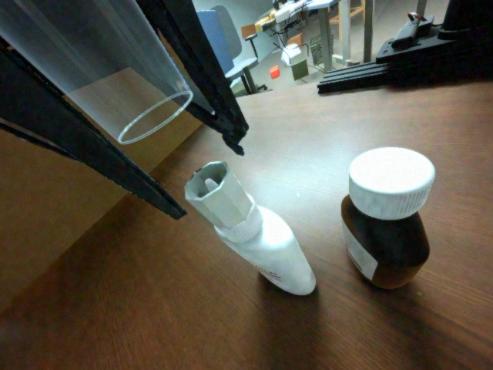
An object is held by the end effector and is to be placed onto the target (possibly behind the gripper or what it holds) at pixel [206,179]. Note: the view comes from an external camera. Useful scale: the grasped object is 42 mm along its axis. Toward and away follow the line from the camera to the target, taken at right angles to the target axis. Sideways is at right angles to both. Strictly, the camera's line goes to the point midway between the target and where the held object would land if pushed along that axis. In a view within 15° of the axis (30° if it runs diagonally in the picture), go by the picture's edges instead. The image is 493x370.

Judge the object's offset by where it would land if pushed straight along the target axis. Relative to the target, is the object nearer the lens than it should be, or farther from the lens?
Farther
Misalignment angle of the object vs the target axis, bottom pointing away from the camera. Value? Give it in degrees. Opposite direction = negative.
3
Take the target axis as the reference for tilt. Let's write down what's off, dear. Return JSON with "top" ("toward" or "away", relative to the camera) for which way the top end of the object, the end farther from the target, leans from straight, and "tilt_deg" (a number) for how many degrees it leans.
{"top": "toward", "tilt_deg": 3}
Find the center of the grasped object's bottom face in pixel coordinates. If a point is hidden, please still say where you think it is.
[156, 116]
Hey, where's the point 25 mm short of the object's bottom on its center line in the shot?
[85, 30]
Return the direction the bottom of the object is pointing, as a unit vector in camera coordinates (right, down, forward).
[0.38, 0.62, 0.68]
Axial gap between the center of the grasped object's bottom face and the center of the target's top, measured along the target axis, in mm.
31.7 mm
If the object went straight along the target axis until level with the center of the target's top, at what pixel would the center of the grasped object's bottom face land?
[206, 175]
